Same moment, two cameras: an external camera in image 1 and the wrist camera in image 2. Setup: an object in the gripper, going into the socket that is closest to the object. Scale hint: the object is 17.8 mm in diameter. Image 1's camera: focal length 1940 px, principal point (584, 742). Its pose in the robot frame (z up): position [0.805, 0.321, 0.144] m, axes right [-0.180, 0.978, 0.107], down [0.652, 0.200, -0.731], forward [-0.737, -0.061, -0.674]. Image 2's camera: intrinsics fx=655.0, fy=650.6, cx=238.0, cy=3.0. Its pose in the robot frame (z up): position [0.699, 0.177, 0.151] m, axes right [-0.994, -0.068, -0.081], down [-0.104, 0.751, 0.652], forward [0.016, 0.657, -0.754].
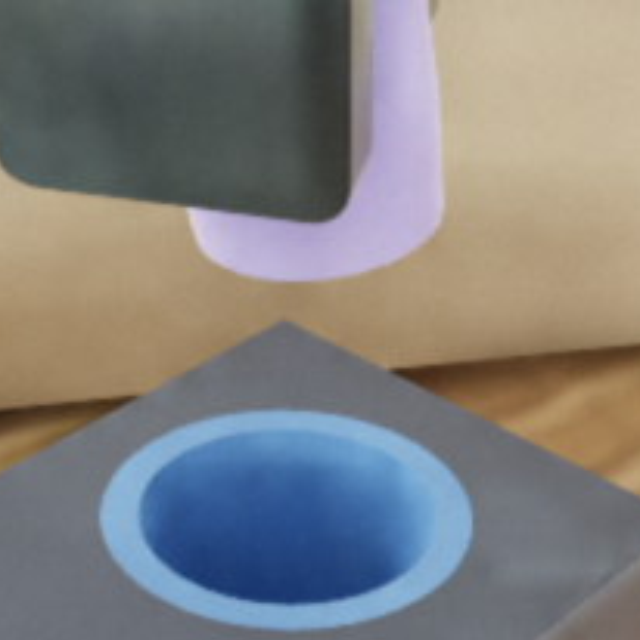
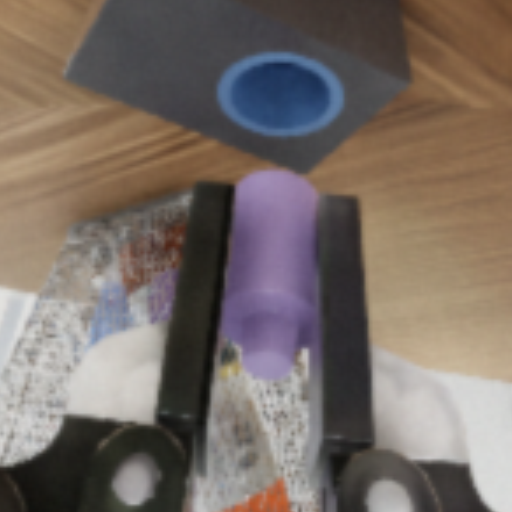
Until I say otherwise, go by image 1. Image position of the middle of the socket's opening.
(289, 512)

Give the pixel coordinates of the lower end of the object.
(320, 223)

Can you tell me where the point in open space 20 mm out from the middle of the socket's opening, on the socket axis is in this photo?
(290, 277)

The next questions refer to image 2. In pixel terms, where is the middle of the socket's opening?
(280, 97)

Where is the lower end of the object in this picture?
(275, 198)

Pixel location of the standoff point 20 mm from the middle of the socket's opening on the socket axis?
(276, 173)

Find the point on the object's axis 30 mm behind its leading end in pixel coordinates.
(267, 348)

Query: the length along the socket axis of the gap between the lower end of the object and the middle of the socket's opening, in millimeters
24.4 mm

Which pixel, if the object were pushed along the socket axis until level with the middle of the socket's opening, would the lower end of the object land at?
(279, 103)

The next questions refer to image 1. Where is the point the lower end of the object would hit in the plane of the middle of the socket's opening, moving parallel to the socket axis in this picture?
(315, 516)

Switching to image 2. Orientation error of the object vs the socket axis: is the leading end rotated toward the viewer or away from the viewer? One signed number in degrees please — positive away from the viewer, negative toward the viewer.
9

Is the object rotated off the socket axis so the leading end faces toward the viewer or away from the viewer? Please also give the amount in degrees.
Away, 9°

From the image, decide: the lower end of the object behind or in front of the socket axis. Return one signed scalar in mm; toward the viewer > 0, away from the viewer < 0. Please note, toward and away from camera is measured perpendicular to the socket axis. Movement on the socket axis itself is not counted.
-2.0

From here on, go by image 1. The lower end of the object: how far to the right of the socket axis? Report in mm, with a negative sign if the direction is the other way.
2.0

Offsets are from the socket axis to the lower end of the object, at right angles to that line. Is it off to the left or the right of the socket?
right
